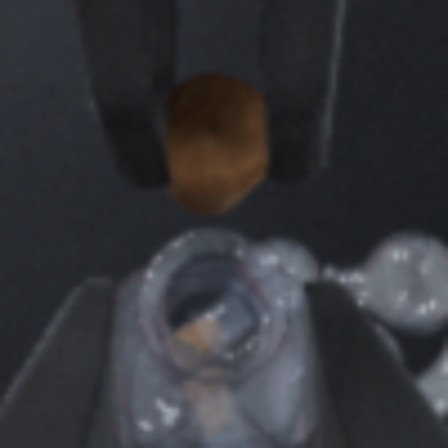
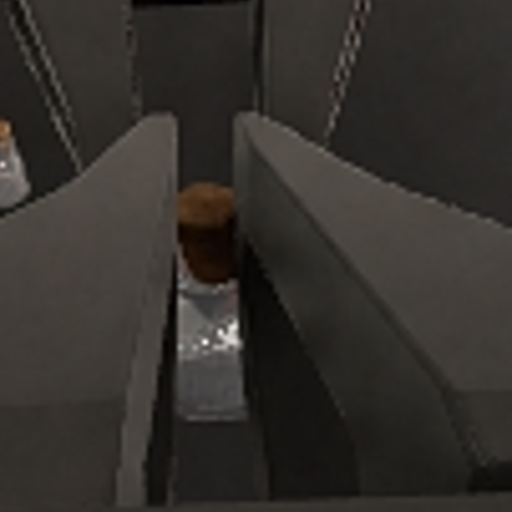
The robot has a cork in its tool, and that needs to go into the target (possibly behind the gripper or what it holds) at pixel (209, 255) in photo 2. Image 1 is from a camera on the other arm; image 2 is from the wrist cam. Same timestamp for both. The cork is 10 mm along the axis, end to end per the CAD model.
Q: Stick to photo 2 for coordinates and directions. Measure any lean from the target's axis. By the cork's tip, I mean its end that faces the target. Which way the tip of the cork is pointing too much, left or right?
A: It points too much to the right.
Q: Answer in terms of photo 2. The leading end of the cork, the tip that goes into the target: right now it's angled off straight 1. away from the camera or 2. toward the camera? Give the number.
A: 2
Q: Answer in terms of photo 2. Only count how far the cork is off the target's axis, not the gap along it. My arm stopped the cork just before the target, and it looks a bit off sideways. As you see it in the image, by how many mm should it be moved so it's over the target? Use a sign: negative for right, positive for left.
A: +0.7 mm
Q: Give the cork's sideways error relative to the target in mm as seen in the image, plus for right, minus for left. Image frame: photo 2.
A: +0.7 mm
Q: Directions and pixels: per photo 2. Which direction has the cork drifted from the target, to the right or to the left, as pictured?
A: It has drifted to the right.
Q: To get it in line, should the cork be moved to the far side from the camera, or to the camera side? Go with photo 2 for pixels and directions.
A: To the far side from the camera, 6.5 mm.
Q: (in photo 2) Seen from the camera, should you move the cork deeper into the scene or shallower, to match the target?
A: Deeper
